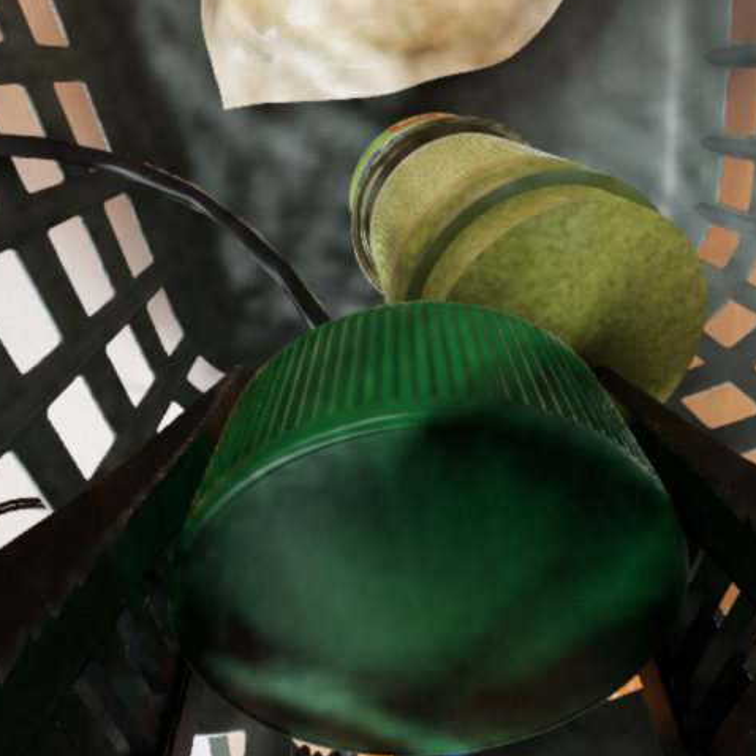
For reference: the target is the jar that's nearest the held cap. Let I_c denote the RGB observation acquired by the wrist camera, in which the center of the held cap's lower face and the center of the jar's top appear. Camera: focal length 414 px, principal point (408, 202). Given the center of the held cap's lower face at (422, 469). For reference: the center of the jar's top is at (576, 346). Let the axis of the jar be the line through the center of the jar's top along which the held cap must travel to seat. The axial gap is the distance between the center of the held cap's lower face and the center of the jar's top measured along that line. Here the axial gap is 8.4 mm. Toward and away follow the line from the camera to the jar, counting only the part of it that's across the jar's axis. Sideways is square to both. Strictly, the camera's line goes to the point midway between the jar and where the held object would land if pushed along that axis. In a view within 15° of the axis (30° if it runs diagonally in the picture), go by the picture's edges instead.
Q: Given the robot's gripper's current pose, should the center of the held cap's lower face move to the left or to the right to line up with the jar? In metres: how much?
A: 0.0351 m right

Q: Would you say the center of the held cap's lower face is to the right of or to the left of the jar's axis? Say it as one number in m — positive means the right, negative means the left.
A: -0.0351
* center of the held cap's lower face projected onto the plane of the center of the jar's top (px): (412, 430)
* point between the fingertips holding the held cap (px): (413, 384)
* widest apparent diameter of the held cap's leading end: 390 px
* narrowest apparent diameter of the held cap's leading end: 296 px
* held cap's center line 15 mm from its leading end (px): (429, 571)
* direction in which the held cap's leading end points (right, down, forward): [-0.04, -0.31, 0.95]

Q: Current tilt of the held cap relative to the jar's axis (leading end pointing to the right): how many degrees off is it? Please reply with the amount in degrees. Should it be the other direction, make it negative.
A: 8
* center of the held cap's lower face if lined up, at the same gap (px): (603, 375)
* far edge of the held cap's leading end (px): (495, 582)
